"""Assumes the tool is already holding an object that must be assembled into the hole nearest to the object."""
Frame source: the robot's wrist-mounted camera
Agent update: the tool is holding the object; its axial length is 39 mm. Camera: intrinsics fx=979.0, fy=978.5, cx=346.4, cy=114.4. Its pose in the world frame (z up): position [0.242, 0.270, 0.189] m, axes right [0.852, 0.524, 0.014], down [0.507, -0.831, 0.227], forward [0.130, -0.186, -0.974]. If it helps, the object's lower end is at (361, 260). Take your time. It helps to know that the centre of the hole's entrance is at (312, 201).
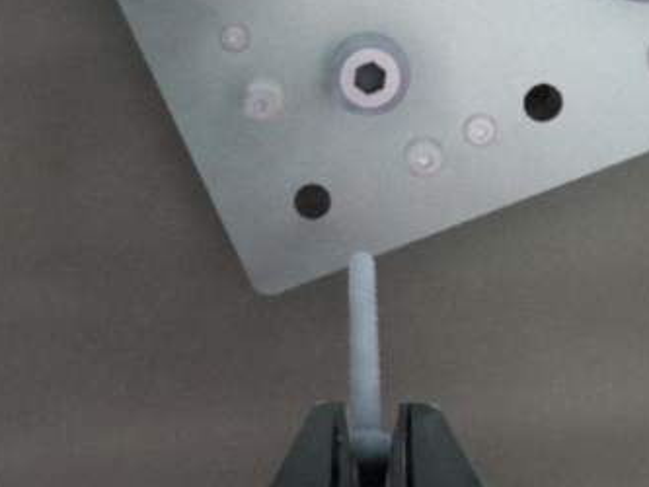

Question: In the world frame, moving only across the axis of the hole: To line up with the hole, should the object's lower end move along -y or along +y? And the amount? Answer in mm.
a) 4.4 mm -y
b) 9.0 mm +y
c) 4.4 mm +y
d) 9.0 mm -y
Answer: a
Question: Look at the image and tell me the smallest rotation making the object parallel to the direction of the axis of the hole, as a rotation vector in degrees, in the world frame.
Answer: [-12, -6, 0]
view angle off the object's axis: 34.8°
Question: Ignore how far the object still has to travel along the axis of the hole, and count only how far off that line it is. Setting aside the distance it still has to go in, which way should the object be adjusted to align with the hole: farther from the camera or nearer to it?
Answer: Farther
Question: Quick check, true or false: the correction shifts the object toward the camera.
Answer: False
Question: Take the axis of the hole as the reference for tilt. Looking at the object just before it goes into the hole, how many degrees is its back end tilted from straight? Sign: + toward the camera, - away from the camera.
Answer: -13.2°
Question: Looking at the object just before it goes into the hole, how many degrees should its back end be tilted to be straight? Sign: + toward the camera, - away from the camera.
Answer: +13.2°
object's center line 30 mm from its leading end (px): (366, 425)
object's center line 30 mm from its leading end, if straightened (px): (369, 369)
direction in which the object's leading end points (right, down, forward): [0.00, -0.44, 0.90]
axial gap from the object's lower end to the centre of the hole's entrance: 27.5 mm
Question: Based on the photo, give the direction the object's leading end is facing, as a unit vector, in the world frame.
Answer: [-0.11, 0.20, -0.97]
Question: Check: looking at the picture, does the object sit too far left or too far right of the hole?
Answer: Too far right
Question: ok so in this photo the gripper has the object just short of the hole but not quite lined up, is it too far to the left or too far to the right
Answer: too far to the right
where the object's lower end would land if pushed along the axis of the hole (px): (356, 196)
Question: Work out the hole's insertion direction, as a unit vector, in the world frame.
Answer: [0.00, 0.00, -1.00]
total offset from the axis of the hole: 7.1 mm
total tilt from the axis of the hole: 13.3°
